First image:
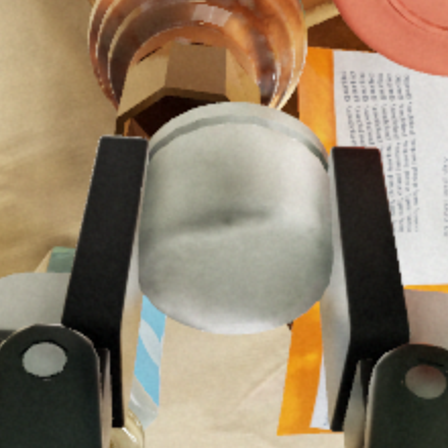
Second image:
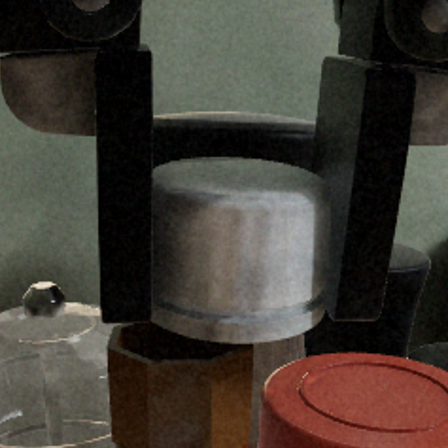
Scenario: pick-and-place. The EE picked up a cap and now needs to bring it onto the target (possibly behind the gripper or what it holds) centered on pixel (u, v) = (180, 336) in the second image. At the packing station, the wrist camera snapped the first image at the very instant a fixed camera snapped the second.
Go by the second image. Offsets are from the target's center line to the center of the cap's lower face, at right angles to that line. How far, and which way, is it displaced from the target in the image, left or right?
8 mm right
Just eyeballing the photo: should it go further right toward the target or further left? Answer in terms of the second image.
It should go further left.
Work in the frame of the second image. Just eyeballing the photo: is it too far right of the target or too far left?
It's too far right.
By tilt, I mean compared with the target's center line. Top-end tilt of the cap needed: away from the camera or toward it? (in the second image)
The top end needs tilting 7.2° away from the camera.
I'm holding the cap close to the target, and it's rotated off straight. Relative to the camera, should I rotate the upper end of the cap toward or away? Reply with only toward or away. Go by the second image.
away
